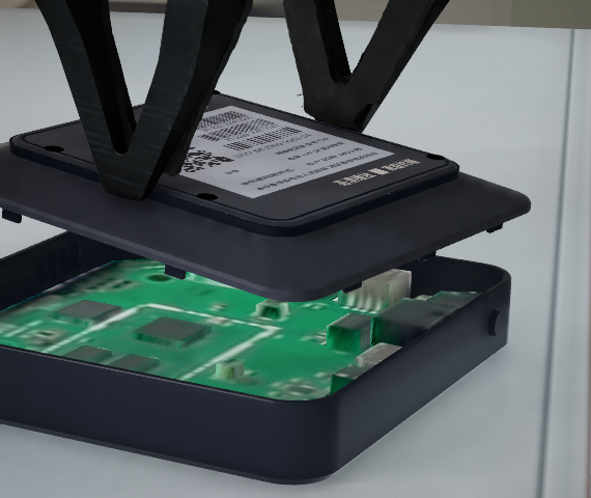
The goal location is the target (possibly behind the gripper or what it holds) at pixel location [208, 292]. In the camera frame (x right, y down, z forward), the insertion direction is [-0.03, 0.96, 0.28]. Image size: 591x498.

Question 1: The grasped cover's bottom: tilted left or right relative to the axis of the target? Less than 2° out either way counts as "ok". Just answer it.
Left

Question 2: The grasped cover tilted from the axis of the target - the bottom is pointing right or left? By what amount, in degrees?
Left, 5°

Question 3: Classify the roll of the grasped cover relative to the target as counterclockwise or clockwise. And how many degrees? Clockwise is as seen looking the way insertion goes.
Clockwise, 7°

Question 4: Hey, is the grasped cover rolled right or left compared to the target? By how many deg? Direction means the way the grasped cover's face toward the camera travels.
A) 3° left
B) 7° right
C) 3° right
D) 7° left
D

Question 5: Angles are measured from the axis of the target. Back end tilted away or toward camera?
toward

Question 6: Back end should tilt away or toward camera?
away

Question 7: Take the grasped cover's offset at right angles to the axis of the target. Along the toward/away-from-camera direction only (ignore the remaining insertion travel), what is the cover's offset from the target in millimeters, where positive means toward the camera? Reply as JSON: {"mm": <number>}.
{"mm": -21.2}

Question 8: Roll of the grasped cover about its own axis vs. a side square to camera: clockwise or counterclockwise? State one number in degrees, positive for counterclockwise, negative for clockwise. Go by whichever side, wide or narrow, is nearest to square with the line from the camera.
-34

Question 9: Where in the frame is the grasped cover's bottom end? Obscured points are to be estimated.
(234, 201)

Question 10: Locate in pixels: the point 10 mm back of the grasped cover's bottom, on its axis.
(238, 160)

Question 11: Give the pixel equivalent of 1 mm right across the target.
4.4

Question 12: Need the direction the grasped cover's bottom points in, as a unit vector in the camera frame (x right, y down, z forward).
[-0.12, 0.94, 0.32]

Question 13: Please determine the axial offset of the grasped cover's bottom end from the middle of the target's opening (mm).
15.7 mm

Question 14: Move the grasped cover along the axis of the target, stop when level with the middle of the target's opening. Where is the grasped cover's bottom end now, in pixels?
(233, 265)

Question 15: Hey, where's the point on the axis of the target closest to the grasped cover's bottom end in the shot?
(209, 225)

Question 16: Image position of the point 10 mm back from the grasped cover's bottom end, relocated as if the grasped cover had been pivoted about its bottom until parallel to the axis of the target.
(235, 159)
